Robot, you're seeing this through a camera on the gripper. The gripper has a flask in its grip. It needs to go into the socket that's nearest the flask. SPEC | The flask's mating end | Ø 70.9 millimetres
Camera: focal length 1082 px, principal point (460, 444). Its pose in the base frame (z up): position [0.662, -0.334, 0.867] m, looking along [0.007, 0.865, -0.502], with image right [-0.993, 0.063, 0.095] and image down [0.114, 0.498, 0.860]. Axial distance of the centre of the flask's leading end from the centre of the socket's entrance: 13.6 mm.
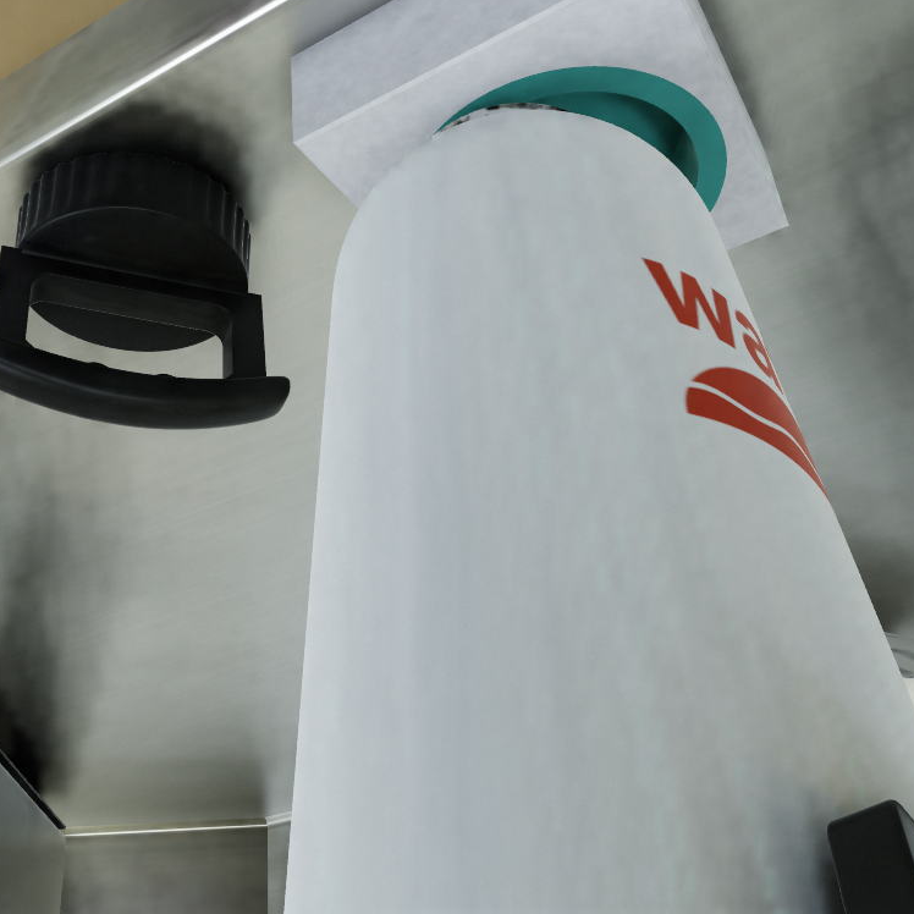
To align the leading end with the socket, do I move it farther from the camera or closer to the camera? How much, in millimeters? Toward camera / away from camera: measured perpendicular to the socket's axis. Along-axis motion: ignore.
Farther, 11.1 mm
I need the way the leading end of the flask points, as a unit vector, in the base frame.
[-0.03, 0.30, -0.95]
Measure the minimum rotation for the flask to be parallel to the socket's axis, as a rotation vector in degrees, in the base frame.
[-17, -2, 0]
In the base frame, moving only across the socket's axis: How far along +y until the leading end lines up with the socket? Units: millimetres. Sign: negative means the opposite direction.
9.4
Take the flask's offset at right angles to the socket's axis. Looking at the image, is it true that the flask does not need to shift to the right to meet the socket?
No
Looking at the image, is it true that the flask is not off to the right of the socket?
Yes
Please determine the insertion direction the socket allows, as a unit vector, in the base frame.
[0.00, 0.00, -1.00]
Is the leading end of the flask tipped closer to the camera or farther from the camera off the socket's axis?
Farther
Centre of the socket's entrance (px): (565, 195)
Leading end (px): (515, 216)
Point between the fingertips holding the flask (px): (546, 899)
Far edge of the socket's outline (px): (577, 277)
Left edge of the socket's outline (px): (435, 221)
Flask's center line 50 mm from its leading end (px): (533, 331)
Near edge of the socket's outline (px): (550, 95)
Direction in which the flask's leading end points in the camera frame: [-0.04, -0.67, 0.74]
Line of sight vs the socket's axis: 48.0°
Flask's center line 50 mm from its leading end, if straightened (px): (540, 376)
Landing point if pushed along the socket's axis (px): (509, 177)
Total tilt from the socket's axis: 17.6°
